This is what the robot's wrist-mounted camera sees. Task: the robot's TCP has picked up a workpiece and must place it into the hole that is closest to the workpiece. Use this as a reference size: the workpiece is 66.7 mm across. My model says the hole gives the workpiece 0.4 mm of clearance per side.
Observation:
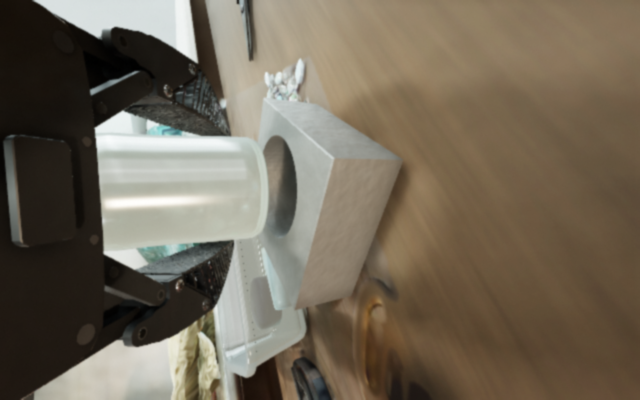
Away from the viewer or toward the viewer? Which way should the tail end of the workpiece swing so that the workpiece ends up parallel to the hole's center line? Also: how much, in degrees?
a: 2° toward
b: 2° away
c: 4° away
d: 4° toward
d
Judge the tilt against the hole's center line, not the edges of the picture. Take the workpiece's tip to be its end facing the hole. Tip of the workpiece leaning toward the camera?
Yes
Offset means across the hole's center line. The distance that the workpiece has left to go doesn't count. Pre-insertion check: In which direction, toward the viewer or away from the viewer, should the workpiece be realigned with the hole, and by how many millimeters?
Toward the viewer, 10 mm
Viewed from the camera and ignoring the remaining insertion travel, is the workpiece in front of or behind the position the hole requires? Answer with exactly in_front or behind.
behind
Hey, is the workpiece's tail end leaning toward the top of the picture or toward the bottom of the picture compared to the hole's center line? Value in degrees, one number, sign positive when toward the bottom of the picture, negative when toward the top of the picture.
0
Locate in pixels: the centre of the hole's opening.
[275, 187]
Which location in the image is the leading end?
[257, 187]
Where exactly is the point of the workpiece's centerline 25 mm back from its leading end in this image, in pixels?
[219, 189]
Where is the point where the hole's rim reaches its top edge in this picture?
[273, 135]
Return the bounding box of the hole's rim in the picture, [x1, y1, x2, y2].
[259, 135, 297, 237]
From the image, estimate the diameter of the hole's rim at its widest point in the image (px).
103 px
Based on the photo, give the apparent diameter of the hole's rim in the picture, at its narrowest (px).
38 px
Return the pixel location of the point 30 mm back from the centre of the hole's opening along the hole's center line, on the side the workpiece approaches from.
[229, 188]
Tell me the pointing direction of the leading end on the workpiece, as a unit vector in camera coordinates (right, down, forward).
[0.90, -0.05, 0.43]
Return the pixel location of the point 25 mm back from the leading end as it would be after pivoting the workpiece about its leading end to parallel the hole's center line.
[219, 189]
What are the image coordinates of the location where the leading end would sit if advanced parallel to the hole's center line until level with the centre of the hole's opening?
[270, 187]
